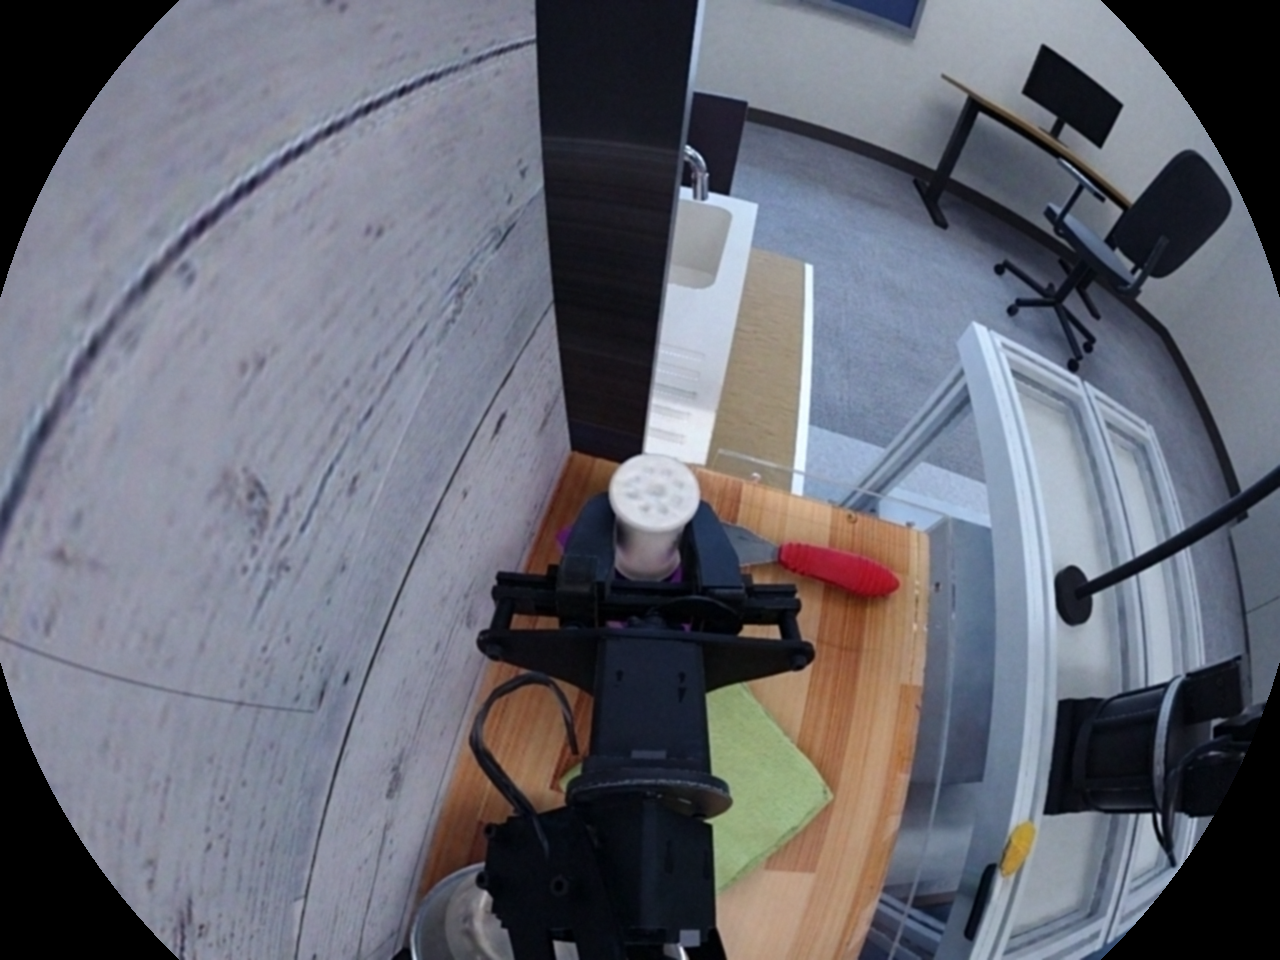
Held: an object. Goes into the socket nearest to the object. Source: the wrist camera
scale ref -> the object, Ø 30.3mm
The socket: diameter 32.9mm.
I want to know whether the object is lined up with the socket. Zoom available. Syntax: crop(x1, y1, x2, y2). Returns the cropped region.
crop(560, 440, 750, 630)
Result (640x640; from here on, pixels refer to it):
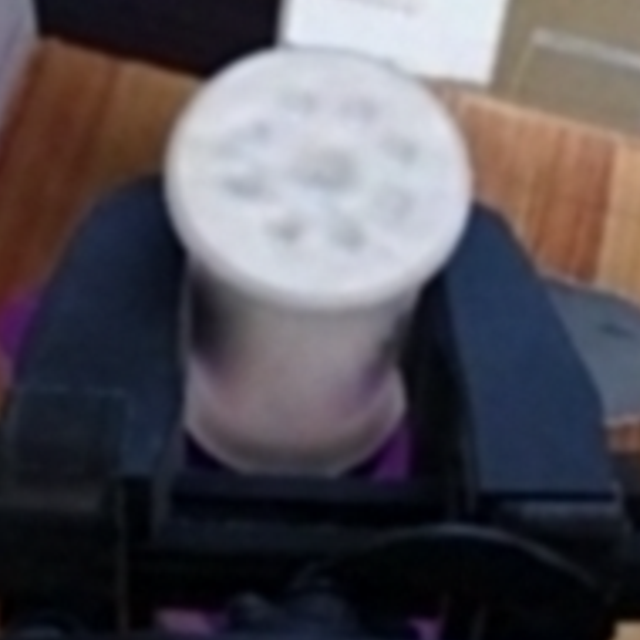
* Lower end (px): [289, 372]
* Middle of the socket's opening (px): [284, 394]
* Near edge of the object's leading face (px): [264, 482]
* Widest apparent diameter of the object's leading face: 239 px
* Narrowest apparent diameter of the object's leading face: 218 px
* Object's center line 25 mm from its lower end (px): [302, 284]
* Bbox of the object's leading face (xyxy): [170, 266, 408, 484]
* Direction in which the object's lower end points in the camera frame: [-0.05, 0.53, 0.85]
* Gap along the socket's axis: 15.5 mm
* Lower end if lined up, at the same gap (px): [292, 355]
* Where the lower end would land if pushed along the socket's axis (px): [281, 409]
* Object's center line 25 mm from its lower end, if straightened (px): [305, 298]

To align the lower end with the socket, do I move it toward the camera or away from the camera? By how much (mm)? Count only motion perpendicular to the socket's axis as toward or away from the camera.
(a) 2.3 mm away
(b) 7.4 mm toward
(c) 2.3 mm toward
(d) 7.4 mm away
a

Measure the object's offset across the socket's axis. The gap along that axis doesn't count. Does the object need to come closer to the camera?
No.

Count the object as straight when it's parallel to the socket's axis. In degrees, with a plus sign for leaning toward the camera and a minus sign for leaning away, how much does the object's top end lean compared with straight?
-4°

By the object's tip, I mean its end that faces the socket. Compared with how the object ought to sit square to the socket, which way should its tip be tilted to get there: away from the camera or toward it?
Away from the camera
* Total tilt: 4 degrees
